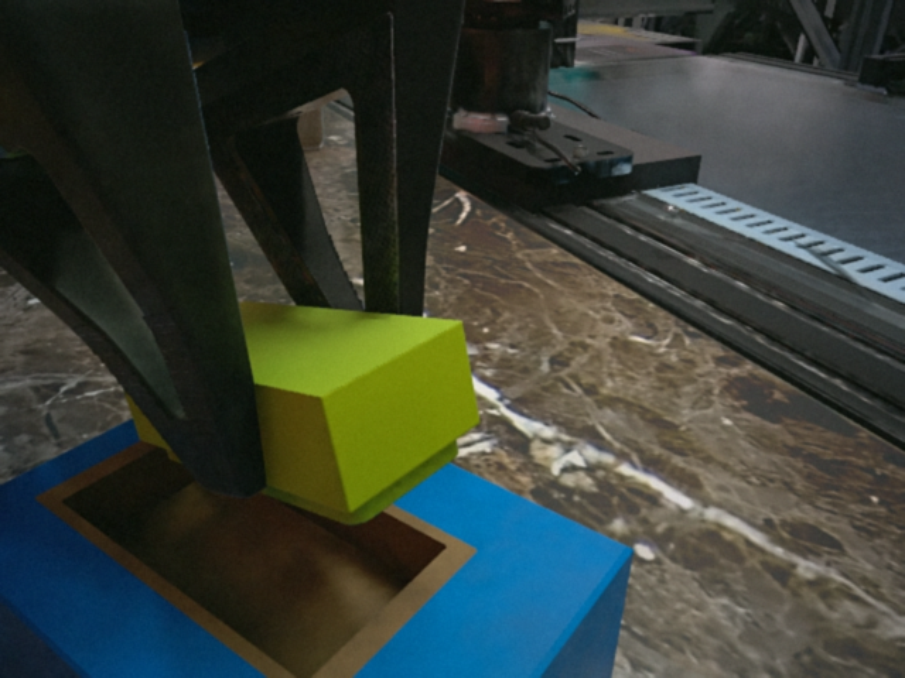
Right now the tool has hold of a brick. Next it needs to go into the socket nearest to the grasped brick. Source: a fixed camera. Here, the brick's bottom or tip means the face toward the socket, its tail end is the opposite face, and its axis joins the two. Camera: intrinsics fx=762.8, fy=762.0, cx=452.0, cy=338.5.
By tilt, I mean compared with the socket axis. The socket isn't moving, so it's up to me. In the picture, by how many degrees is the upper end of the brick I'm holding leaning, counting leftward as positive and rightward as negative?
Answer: 8°
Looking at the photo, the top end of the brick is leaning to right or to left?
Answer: left
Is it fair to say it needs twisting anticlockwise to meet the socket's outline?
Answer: Yes
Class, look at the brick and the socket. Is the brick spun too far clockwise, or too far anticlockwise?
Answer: clockwise
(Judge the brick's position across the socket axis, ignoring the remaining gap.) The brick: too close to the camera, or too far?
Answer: Too far
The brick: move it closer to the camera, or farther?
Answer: Closer
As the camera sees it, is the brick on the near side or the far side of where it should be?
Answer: the far side
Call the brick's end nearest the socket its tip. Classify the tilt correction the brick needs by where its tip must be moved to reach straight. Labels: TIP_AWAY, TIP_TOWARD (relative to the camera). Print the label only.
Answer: TIP_AWAY
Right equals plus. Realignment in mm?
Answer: -11.8 mm
